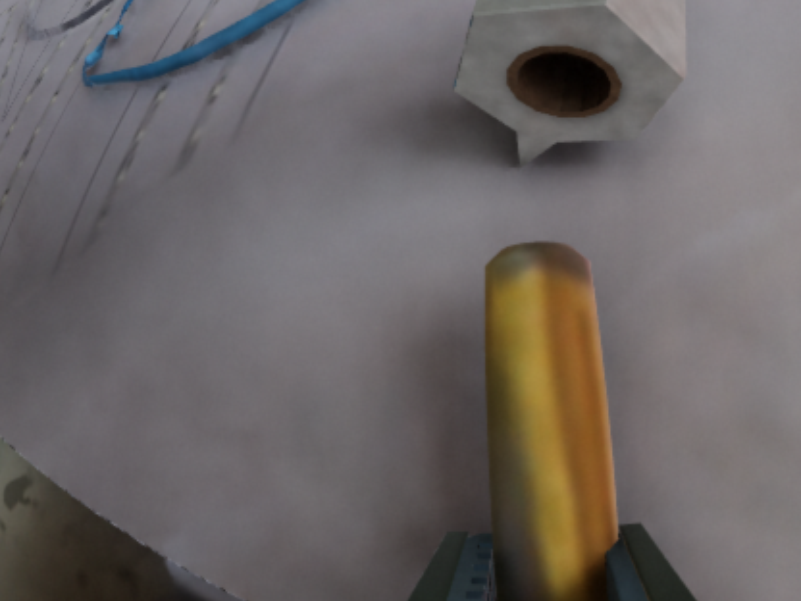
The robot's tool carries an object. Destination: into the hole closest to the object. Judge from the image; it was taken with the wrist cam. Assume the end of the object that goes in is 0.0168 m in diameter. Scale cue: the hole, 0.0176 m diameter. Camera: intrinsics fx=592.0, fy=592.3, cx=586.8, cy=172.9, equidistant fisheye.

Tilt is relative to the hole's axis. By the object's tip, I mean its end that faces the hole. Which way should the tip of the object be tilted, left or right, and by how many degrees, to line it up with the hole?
Right, 8 degrees
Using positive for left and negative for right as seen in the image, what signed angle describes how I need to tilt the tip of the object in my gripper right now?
-8°
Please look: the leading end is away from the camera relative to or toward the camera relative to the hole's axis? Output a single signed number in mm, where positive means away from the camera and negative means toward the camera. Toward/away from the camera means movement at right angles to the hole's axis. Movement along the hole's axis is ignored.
-2.5
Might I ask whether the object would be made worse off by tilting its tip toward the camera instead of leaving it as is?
Yes
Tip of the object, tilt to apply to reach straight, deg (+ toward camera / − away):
-9°
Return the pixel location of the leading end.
(539, 248)
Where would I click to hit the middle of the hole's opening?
(563, 84)
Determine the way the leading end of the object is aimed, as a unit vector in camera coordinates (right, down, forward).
[-0.03, -0.94, 0.35]
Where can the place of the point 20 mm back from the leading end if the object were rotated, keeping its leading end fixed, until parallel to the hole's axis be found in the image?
(521, 379)
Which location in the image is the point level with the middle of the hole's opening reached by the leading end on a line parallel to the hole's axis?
(564, 75)
